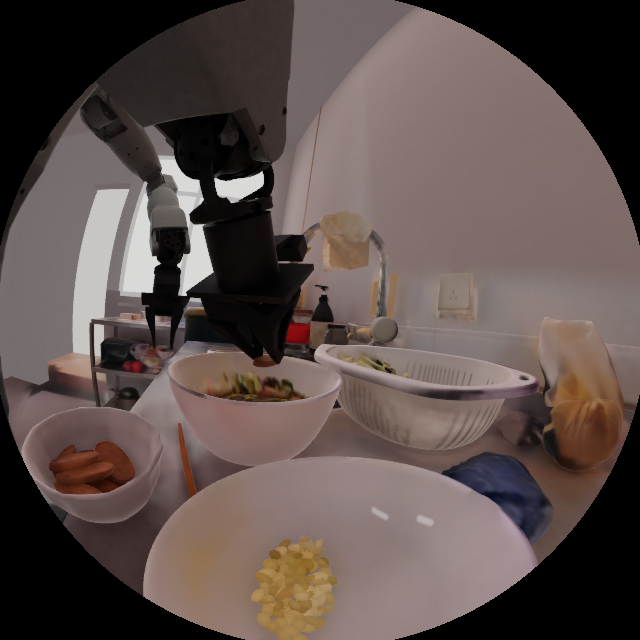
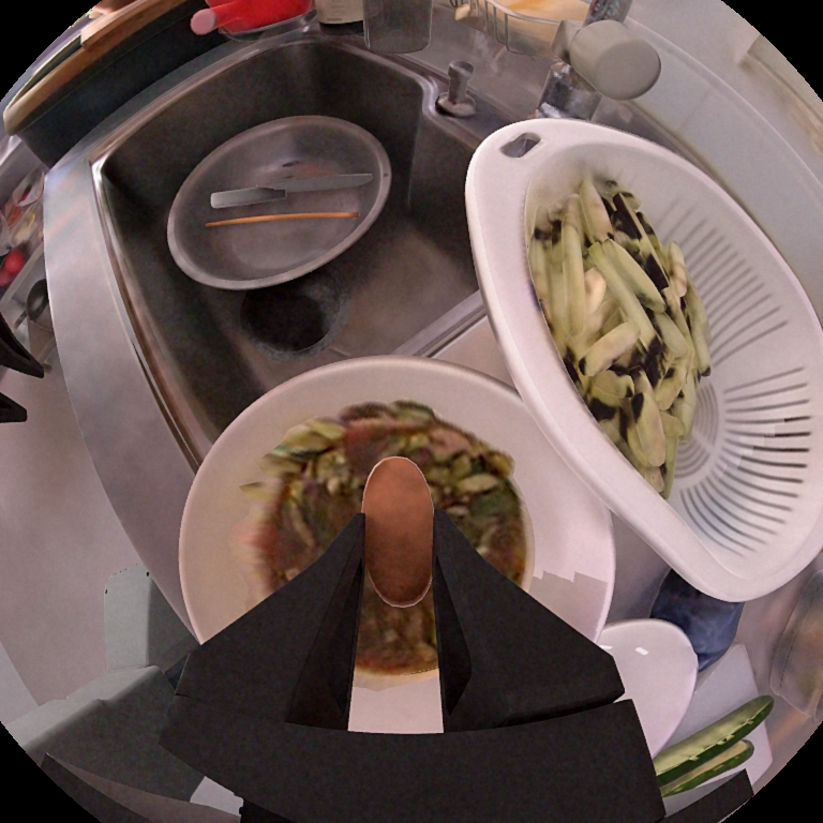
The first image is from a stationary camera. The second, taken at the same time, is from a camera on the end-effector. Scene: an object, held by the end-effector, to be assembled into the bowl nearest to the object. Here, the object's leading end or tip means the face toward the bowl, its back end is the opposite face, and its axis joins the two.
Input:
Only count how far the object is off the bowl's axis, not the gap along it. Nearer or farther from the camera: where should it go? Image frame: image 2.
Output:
farther
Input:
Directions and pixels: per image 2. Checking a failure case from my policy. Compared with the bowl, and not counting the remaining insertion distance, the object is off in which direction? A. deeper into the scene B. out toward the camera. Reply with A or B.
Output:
B
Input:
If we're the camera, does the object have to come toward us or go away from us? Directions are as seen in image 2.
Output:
away from us
